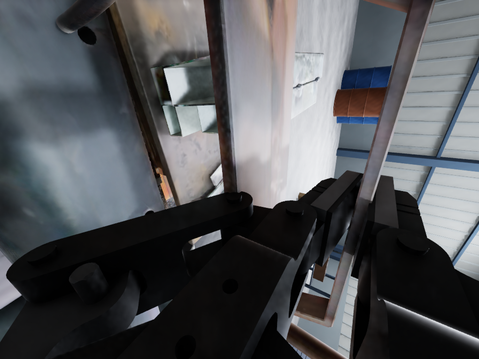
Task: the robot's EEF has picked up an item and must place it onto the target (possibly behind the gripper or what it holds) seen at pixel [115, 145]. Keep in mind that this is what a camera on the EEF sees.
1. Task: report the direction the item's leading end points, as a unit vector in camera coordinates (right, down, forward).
[-0.82, -0.21, 0.53]
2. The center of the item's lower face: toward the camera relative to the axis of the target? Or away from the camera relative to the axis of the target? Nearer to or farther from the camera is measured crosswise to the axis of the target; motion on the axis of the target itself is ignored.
toward
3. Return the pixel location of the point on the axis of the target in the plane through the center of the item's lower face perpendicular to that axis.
x=120, y=146
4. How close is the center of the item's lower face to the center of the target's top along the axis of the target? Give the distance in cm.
1.0 cm
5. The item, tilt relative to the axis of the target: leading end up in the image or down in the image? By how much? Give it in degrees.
1° up
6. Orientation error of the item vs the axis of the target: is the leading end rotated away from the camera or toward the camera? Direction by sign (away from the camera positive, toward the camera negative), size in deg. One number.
1
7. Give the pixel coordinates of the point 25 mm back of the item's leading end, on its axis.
x=116, y=149
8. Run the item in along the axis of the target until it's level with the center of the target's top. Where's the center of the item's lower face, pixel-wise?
x=100, y=145
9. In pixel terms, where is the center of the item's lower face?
x=104, y=146
